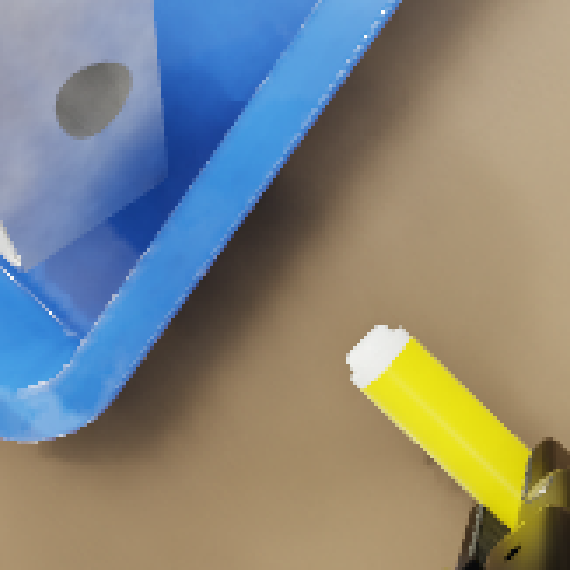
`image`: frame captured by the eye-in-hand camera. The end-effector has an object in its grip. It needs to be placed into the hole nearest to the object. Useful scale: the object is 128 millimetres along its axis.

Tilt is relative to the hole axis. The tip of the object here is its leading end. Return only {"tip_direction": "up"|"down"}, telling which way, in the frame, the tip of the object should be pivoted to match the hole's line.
{"tip_direction": "down"}

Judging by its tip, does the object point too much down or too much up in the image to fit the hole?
up

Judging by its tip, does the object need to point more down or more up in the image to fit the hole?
down

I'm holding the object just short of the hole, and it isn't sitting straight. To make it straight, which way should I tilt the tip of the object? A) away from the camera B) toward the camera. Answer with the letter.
A

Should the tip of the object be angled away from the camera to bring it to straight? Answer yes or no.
yes

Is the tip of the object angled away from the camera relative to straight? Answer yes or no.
no

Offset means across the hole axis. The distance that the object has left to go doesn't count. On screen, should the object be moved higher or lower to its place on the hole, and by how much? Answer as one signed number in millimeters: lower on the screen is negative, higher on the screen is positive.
+1 mm

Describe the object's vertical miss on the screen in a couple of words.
Too far down

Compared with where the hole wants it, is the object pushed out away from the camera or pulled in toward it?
Pushed out
